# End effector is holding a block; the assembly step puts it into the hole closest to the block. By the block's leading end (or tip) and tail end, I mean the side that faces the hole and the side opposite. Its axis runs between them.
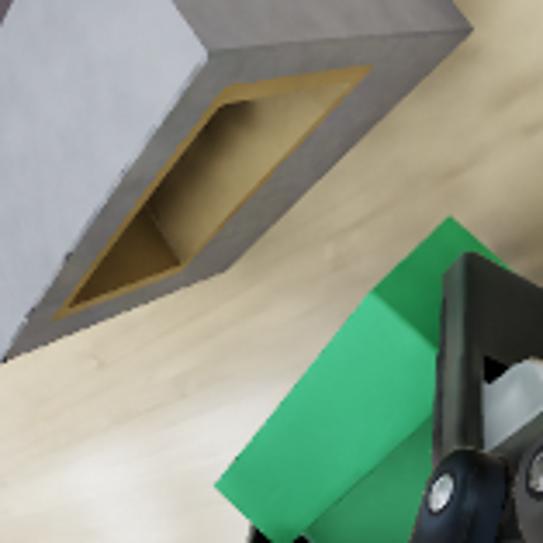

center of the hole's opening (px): (197, 202)
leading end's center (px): (322, 361)
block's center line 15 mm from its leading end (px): (384, 417)
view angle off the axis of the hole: 73°
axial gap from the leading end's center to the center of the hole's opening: 37.0 mm
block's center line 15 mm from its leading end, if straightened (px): (367, 431)
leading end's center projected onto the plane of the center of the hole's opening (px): (215, 194)

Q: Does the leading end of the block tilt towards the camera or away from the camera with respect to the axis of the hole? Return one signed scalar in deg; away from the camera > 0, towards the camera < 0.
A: 1

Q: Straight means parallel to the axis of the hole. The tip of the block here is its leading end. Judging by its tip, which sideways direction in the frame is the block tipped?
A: Left

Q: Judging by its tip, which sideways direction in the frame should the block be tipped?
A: Right

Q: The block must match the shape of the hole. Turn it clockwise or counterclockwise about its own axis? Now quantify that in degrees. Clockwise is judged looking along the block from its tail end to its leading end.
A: 0°

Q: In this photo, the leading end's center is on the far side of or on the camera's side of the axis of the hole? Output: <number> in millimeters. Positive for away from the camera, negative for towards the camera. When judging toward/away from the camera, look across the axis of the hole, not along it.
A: 2.1
